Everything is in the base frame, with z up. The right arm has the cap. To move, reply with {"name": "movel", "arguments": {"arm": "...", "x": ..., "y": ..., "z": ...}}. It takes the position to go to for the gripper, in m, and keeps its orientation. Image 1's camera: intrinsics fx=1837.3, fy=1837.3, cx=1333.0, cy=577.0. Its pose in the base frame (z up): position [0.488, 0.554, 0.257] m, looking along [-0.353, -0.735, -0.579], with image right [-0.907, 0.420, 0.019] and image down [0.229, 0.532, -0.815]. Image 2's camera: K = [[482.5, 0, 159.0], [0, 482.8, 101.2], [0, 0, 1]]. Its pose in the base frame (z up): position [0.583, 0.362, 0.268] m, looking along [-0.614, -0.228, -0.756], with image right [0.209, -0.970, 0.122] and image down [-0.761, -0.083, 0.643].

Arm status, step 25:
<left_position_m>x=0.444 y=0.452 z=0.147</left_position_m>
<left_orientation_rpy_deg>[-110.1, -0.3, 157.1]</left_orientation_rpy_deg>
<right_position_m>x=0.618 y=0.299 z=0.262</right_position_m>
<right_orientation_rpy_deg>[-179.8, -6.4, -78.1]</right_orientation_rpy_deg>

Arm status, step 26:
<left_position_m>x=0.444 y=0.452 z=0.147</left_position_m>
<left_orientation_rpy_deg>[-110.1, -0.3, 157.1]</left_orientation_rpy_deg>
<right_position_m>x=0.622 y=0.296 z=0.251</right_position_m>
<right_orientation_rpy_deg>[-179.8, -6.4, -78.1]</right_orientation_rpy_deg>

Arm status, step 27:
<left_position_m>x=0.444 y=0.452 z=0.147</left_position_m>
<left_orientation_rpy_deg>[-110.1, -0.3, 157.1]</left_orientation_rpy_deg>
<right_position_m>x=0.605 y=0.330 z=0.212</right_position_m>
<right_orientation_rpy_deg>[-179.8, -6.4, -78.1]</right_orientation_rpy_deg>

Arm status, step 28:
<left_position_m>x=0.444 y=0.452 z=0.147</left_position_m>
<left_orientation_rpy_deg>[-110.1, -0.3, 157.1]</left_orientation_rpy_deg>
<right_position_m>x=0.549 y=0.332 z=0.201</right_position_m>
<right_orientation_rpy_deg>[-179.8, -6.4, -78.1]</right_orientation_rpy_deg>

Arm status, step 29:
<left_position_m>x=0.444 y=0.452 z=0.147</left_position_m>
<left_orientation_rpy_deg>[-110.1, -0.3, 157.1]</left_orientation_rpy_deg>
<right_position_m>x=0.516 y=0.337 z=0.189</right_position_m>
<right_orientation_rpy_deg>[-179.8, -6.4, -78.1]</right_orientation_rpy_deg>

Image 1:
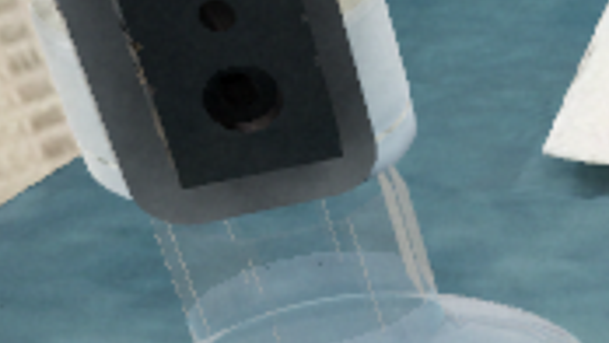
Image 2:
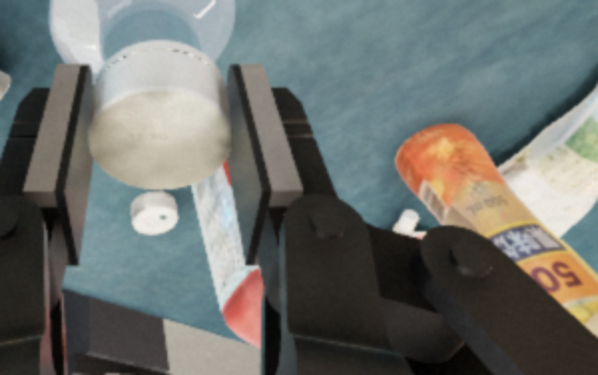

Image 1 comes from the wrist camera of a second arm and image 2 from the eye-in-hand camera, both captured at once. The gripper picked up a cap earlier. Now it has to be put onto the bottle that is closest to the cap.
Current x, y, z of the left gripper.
x=0.444 y=0.452 z=0.147

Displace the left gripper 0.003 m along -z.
{"name": "movel", "arguments": {"arm": "left", "x": 0.444, "y": 0.452, "z": 0.144}}

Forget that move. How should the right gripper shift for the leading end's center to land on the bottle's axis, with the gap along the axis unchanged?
{"name": "movel", "arguments": {"arm": "right", "x": 0.516, "y": 0.337, "z": 0.189}}
